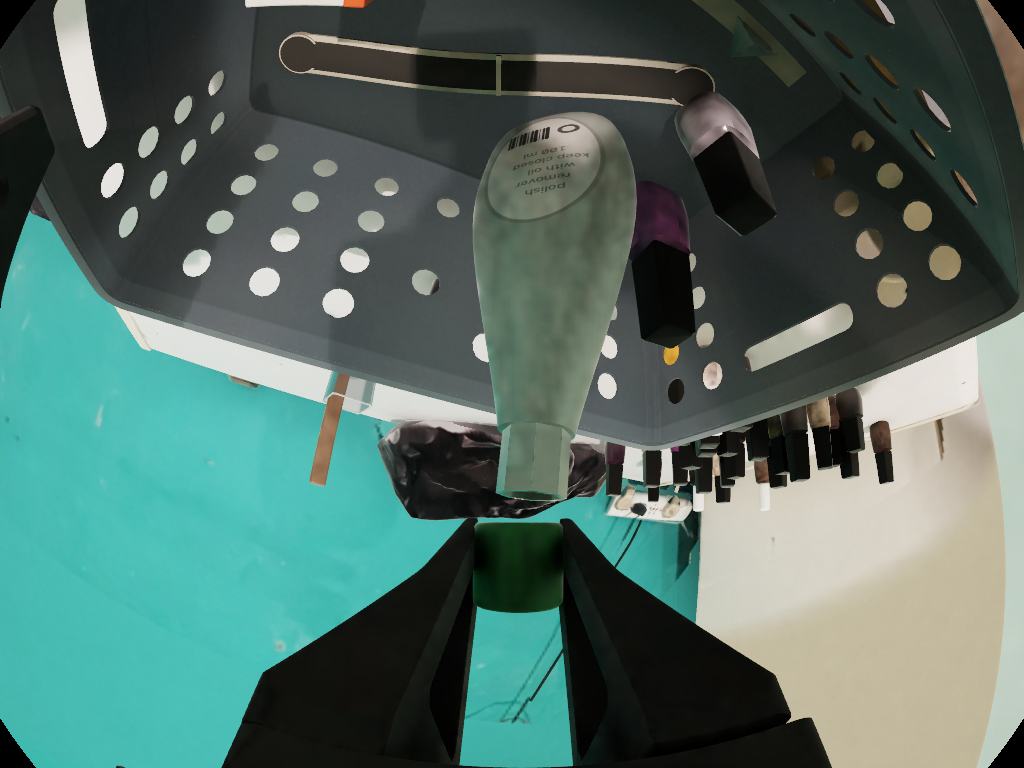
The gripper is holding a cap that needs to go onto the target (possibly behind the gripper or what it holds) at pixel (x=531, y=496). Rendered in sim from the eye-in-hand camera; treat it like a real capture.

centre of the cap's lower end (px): (518,522)
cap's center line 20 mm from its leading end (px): (517,598)
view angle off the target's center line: 82 deg
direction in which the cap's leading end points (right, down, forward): [0.01, -0.95, 0.33]
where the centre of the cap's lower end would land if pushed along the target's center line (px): (521,496)
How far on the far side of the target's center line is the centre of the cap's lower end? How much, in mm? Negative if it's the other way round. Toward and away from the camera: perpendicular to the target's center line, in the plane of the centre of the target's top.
2.6
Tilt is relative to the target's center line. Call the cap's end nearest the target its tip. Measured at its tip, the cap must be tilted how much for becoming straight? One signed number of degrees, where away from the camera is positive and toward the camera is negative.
+4°
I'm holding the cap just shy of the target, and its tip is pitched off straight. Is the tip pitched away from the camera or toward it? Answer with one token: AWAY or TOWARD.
TOWARD
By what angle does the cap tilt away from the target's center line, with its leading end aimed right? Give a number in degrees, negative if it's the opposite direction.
-5
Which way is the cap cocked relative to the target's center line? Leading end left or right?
left
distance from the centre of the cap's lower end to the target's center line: 3.6 mm
